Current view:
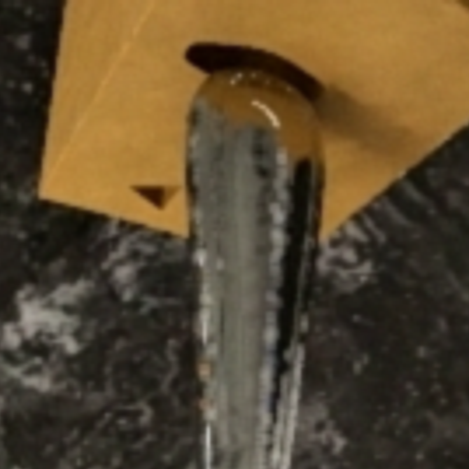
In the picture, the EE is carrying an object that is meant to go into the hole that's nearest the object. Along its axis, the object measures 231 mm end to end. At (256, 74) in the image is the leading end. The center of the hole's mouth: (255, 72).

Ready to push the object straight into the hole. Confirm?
Not yet. Tilt the object's rear end 7.4 degrees toward the viewer, pivoting on its leading end. Then slide it straight in.
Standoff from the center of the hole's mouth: 0.6 mm
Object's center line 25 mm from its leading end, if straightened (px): (252, 189)
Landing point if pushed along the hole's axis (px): (256, 71)
